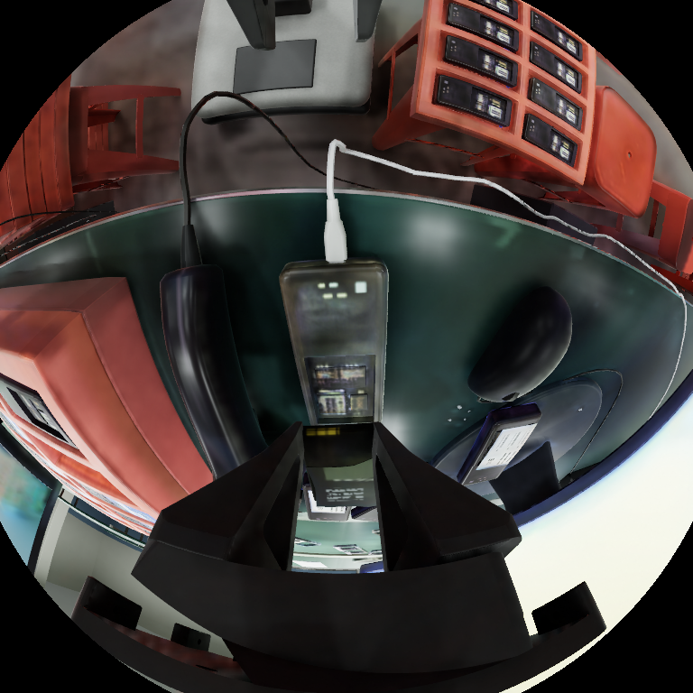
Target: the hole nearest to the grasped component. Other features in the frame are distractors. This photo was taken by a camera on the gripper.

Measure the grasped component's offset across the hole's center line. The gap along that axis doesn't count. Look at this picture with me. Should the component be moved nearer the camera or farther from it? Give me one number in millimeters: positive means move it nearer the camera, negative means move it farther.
+9.7 mm

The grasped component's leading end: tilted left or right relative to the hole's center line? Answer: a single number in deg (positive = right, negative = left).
0

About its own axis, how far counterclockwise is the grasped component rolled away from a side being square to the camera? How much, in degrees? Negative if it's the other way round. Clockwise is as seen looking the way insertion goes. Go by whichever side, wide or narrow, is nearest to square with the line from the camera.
5

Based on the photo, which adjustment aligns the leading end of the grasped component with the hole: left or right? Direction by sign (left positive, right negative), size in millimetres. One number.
-0.7

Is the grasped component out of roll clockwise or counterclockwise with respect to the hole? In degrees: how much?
0°

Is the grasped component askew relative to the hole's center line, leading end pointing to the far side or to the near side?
far side

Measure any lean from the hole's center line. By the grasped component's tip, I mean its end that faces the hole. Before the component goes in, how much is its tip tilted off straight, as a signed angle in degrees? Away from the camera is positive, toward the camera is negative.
+14°

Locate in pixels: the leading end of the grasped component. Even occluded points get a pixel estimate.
[341, 463]

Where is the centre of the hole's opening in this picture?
[342, 394]

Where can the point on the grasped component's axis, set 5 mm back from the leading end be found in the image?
[341, 471]

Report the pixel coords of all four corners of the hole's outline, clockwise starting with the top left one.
[303, 357], [376, 354], [374, 422], [317, 424]

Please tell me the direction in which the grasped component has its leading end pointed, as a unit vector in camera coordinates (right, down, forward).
[-0.01, -0.38, 0.92]

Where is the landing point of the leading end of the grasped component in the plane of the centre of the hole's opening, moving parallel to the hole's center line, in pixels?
[341, 405]

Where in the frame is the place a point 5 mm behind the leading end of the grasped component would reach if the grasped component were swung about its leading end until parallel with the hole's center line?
[341, 472]
